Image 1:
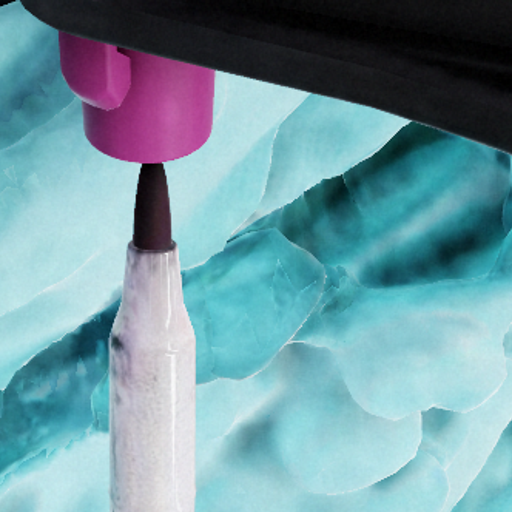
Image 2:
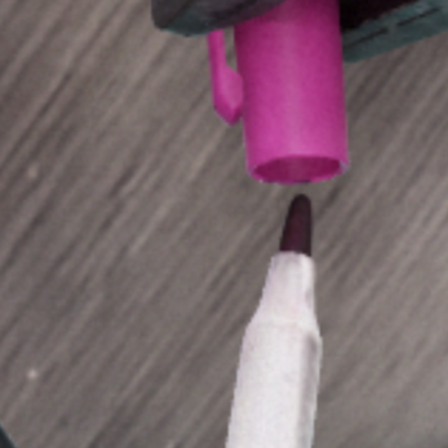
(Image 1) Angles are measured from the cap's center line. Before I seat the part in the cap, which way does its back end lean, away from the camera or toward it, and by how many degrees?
Toward the camera, by 15.7 degrees.
